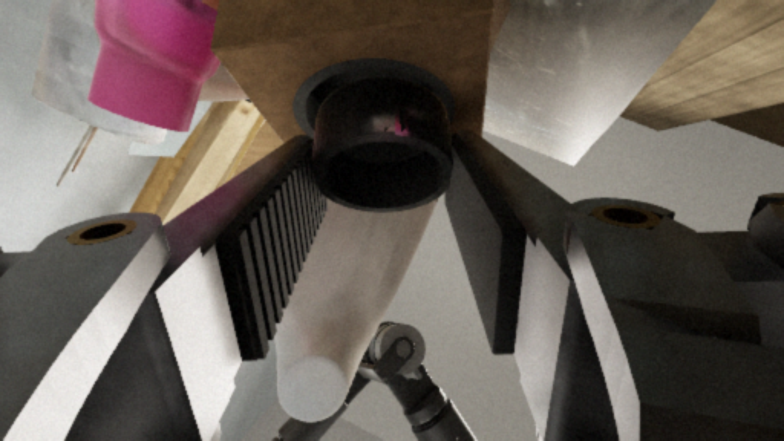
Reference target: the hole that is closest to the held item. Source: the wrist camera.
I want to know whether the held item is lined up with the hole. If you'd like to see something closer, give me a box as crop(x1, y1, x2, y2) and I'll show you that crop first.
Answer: crop(230, 0, 520, 290)
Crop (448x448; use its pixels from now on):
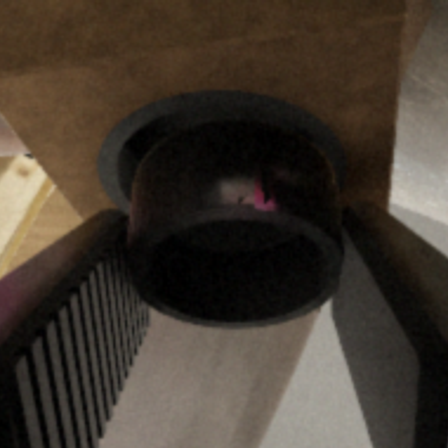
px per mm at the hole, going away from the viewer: 3.4
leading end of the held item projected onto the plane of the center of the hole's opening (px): (235, 174)
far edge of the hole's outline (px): (224, 235)

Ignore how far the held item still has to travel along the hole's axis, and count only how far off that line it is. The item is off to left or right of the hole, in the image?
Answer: Right

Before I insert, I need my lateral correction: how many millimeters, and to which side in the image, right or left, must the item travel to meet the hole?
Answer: 2.1 mm, left

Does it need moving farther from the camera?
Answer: Yes.

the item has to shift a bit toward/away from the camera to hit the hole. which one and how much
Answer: away, 1.8 mm
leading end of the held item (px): (235, 192)
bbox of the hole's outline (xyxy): [115, 105, 329, 234]
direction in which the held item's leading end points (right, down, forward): [-0.02, -0.89, 0.45]

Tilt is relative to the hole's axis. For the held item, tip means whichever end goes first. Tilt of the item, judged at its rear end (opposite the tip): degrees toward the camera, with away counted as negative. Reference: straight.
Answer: 6°
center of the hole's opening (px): (223, 180)
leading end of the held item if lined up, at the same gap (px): (223, 198)
